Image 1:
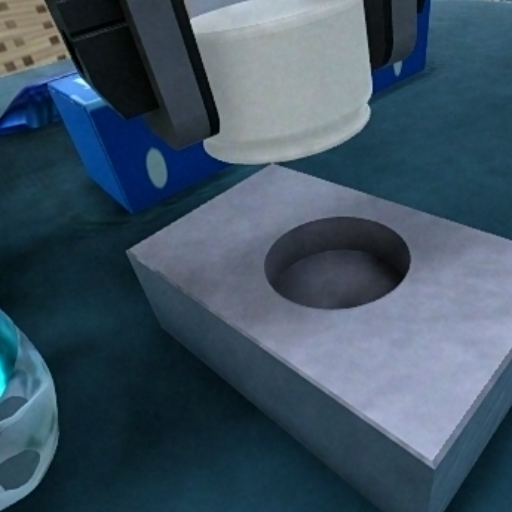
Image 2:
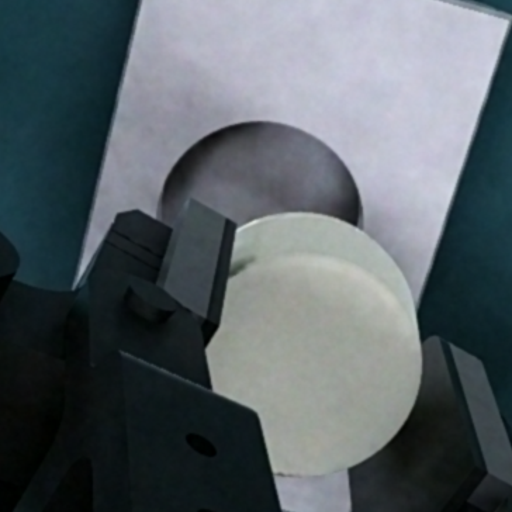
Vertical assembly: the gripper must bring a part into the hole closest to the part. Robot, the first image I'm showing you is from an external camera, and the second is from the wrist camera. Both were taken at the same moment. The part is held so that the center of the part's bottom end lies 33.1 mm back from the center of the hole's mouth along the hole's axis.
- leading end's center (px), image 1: [285, 126]
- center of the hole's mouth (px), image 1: [335, 257]
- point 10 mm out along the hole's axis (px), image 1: [332, 221]
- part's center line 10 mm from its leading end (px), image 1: [274, 68]
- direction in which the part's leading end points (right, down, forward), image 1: [0.19, 0.77, 0.60]
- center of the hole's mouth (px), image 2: [259, 225]
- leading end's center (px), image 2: [297, 317]
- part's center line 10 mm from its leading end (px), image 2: [298, 345]
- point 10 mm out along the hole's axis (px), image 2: [259, 240]
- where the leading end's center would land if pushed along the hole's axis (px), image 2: [292, 255]
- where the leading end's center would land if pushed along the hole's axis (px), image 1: [305, 267]
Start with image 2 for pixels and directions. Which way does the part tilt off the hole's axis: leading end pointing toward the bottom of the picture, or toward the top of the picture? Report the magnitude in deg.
3.0° up
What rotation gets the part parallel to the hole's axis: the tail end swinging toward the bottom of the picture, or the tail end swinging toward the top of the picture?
up
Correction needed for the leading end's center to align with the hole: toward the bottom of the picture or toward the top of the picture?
up
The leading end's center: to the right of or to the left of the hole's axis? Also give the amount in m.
0.0054 m right
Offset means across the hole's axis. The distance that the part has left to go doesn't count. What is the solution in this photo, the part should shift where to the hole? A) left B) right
A
